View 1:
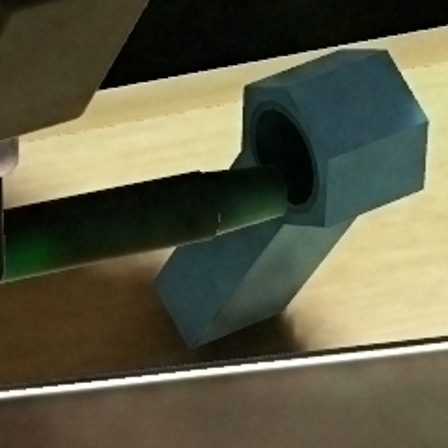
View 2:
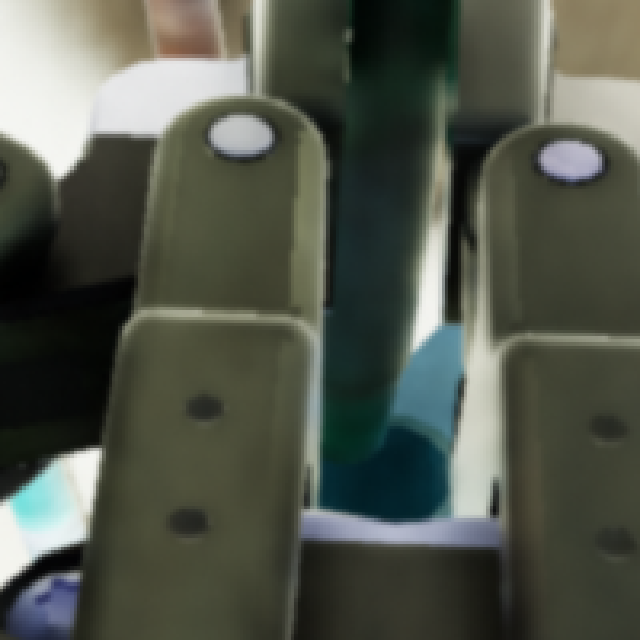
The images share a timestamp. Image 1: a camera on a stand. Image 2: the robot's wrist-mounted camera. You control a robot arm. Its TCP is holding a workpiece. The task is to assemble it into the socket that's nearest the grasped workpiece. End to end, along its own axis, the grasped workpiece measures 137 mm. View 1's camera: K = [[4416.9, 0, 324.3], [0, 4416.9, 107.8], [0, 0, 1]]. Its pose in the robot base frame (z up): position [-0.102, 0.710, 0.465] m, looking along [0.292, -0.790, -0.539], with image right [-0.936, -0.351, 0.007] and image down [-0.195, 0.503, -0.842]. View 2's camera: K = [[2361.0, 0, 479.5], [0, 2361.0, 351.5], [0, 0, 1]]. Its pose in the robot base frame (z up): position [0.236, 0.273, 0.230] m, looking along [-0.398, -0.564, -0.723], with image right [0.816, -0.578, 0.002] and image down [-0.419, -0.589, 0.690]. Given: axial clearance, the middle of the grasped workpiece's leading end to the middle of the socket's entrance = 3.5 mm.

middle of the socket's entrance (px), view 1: (284, 157)
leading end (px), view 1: (276, 190)
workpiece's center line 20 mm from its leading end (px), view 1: (169, 211)
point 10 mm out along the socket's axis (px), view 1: (235, 176)
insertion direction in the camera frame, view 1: [0.81, -0.31, 0.50]
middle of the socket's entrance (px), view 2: (371, 480)
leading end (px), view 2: (344, 432)
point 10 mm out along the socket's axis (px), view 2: (365, 414)
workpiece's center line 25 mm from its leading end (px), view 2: (363, 273)
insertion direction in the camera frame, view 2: [0.03, 0.72, 0.69]
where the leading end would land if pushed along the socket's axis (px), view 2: (346, 455)
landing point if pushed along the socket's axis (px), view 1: (293, 183)
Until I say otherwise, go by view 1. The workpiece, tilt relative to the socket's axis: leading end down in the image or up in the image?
down
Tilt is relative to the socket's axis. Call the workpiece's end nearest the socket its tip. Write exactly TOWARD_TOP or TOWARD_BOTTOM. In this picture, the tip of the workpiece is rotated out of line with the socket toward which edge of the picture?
TOWARD_BOTTOM
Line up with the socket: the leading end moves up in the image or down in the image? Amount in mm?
4.7 mm up
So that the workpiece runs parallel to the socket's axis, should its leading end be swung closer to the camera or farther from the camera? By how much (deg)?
4° farther
